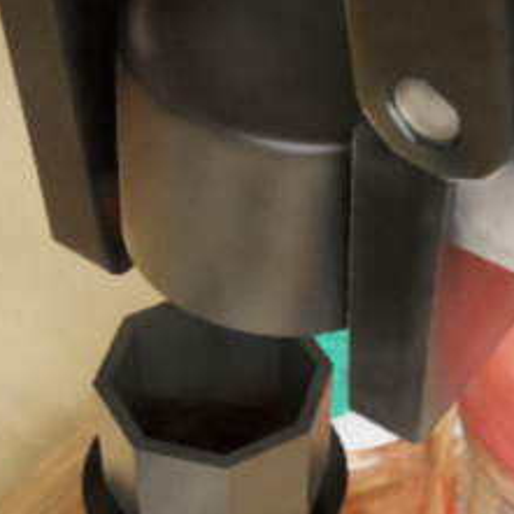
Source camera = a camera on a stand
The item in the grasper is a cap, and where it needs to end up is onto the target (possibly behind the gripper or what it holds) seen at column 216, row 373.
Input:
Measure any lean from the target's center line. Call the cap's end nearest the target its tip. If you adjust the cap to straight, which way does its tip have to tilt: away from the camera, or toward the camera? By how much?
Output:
Away from the camera, 4 degrees
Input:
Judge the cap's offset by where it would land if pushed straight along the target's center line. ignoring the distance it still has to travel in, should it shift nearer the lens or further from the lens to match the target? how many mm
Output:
nearer the lens, 1.0 mm
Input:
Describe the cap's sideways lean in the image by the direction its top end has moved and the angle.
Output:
Right, 3°
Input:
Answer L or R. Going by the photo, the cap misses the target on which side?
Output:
R
